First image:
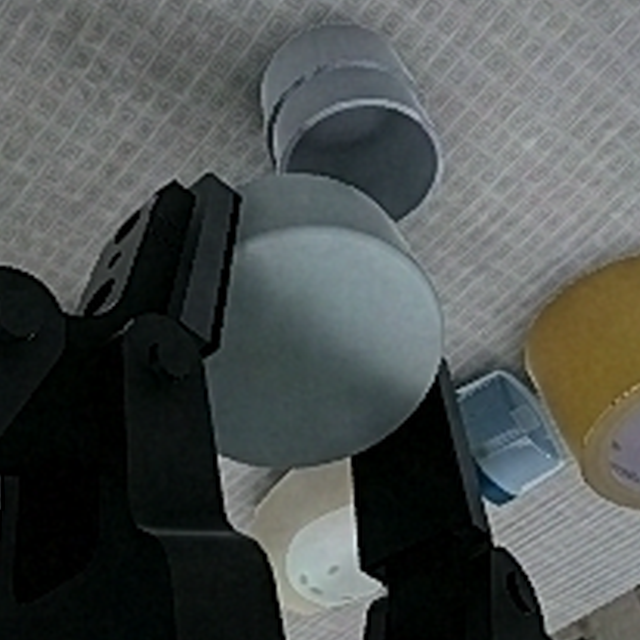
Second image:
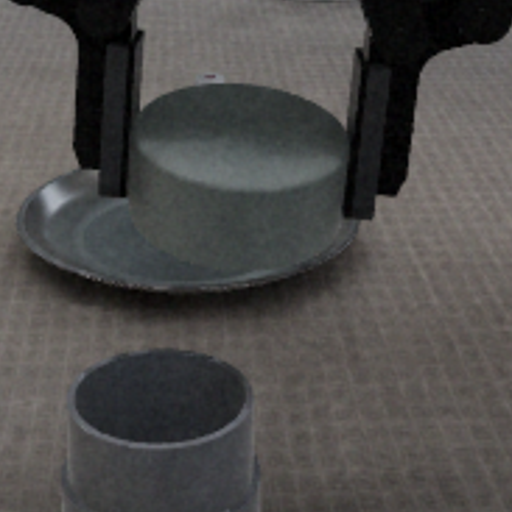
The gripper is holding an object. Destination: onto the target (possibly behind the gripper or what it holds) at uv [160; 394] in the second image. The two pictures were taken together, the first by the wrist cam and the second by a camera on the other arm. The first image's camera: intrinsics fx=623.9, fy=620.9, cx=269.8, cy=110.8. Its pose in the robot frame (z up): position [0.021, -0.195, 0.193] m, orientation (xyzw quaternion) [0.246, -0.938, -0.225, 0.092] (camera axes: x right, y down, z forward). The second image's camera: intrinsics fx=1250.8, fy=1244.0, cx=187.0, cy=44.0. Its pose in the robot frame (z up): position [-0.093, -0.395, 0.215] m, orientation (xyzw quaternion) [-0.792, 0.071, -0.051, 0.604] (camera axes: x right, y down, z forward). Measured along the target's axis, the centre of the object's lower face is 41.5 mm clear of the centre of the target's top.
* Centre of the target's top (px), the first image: [361, 173]
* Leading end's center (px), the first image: [286, 286]
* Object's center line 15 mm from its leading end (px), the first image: [298, 332]
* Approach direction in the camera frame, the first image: [-0.06, -0.47, 0.88]
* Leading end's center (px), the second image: [234, 209]
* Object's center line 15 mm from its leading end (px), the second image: [239, 156]
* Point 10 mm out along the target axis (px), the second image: [159, 357]
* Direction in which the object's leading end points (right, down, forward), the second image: [-0.06, 0.90, 0.42]
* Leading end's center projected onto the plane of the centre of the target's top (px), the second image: [233, 361]
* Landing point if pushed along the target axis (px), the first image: [273, 175]
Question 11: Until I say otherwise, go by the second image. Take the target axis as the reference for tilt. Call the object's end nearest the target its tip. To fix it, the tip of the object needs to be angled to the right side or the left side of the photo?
It needs to be angled to the right side.
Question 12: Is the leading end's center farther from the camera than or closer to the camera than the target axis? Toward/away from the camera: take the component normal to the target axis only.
Farther
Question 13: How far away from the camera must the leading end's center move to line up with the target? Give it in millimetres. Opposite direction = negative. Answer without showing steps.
-15
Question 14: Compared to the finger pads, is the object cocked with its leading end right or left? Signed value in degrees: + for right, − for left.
0
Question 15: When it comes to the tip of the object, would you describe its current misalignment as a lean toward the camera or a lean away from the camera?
Away
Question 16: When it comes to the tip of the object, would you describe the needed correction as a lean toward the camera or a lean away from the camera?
Toward
